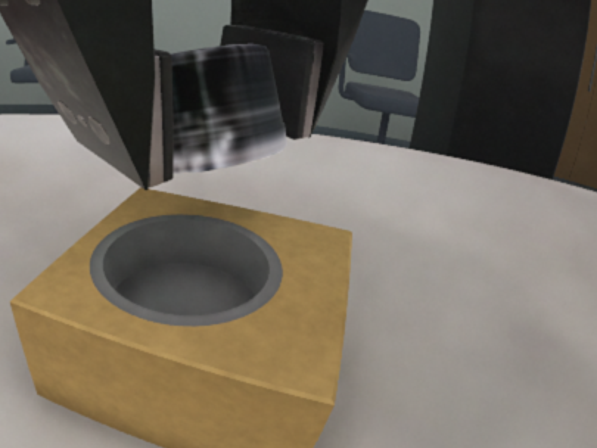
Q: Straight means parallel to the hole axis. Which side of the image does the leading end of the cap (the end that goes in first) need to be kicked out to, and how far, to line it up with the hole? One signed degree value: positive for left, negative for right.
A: 12°
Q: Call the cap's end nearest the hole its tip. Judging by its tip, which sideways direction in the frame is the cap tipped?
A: Right
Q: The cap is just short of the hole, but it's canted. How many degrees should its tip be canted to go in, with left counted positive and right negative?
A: +12°
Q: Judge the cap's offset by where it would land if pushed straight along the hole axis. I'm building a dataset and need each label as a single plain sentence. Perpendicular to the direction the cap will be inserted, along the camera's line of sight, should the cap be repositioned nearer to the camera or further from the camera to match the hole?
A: It should be repositioned nearer to the camera.
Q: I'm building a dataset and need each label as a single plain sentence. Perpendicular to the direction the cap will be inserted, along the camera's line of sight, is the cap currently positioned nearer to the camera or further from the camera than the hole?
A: It is positioned further from the camera.
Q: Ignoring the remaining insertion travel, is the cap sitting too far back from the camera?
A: Yes.
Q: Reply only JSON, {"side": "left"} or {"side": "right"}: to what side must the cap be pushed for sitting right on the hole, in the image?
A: {"side": "left"}
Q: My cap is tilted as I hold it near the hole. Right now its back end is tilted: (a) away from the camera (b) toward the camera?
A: a
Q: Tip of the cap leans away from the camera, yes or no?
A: No
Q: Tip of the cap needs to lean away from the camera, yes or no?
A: Yes
